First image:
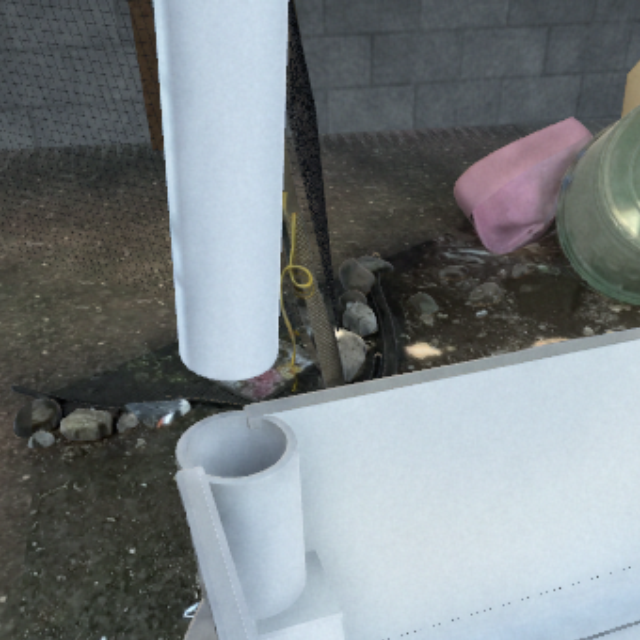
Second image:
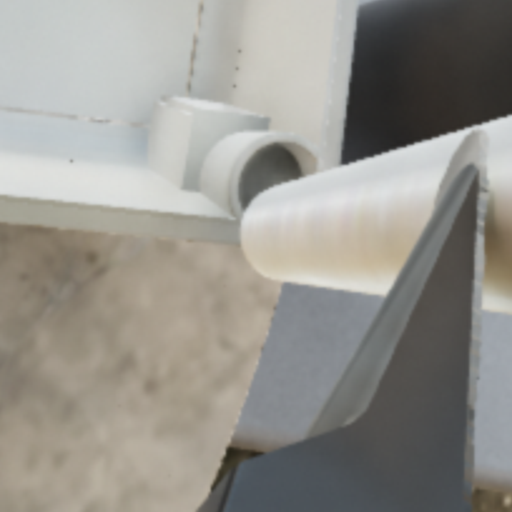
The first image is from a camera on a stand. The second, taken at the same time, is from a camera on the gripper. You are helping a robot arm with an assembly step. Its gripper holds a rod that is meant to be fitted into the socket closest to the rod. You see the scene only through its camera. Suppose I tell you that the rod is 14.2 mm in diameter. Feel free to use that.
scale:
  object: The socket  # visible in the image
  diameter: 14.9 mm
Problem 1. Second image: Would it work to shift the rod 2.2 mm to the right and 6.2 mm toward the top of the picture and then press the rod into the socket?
Not yet. Tilt the rod's rear end 4° to the right and 5° toward the bottom of the picture, pivoting on its leading end. Then make that move, and guide it straight in.
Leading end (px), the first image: (229, 353)
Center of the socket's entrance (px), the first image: (236, 444)
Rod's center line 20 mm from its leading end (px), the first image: (226, 225)
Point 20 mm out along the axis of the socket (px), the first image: (222, 327)
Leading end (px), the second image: (284, 232)
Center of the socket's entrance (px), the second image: (281, 187)
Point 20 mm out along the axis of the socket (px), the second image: (310, 193)
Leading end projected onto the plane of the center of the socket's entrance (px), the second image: (267, 226)
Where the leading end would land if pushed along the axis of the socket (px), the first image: (237, 419)
